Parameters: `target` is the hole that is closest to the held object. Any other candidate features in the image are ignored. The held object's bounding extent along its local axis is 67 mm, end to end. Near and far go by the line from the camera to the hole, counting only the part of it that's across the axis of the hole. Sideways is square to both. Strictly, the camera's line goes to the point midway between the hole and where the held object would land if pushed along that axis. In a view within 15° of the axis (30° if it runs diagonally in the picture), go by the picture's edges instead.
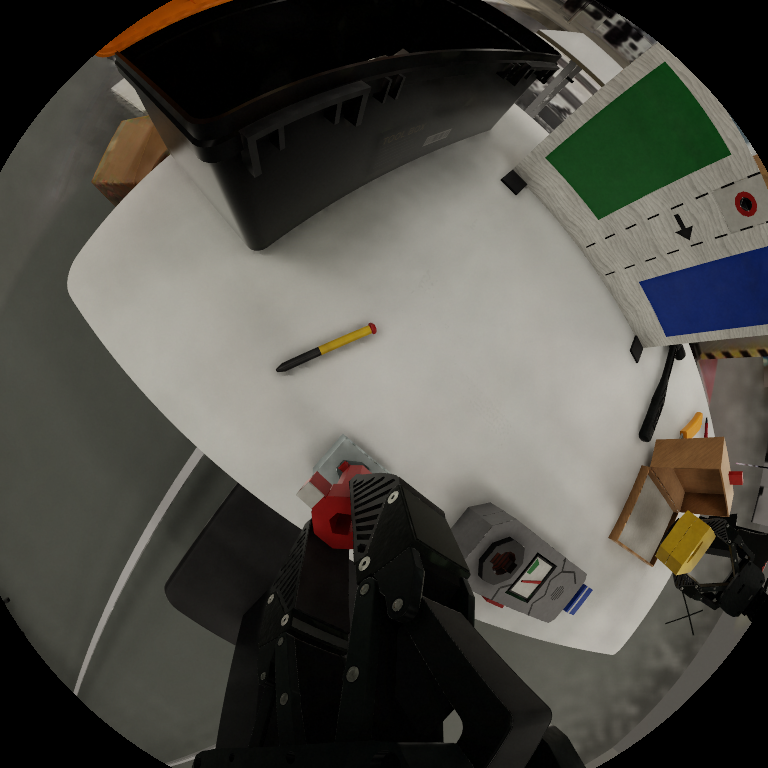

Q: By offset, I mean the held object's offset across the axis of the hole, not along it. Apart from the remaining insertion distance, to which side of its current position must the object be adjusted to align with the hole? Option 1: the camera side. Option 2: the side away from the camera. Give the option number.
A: 2
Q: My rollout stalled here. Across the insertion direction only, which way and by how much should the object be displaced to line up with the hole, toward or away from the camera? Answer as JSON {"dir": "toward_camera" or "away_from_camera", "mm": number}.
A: {"dir": "away_from_camera", "mm": 3.3}
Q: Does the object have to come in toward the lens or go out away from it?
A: out
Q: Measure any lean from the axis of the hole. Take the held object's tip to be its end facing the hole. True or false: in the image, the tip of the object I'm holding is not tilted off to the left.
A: True
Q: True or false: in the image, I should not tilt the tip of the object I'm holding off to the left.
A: False
